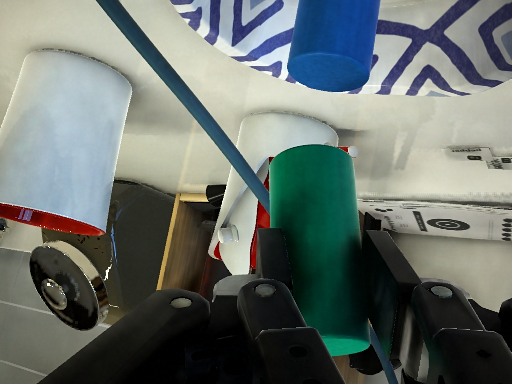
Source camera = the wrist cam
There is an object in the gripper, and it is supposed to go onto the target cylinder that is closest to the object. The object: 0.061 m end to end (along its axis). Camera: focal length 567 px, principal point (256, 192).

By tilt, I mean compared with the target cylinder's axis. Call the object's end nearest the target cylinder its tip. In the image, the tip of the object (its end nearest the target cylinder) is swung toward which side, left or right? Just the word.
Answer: left
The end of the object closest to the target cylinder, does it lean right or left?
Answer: It leans left.
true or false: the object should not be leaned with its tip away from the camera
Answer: true
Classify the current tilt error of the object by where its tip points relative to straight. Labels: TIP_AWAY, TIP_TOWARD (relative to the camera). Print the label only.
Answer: TIP_AWAY
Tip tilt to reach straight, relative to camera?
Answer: 13° toward the camera.
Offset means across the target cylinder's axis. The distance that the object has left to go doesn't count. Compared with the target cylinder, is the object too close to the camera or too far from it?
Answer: Too close
